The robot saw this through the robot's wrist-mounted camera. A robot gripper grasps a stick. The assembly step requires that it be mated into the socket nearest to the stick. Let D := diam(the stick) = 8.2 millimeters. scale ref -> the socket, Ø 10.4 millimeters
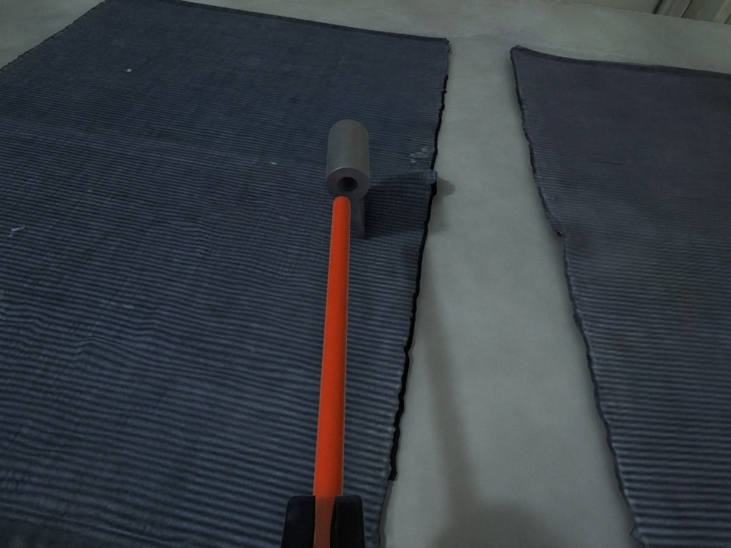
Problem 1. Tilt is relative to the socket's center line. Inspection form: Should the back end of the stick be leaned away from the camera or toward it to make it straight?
The back end should be leaned 3° away from the camera.
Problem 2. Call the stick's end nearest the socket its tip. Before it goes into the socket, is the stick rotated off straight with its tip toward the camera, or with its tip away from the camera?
It's rotated with its tip away from the camera.
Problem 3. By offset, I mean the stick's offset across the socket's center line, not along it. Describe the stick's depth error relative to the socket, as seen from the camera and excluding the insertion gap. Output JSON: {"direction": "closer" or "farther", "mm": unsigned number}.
{"direction": "farther", "mm": 1}
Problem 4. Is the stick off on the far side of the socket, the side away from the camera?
Yes
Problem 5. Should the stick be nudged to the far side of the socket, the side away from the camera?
No
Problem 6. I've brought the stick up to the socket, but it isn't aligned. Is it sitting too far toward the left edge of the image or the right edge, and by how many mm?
The left edge, 2 mm
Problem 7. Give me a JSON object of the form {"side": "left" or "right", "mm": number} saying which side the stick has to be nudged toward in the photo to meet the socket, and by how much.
{"side": "right", "mm": 2}
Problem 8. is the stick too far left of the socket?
yes
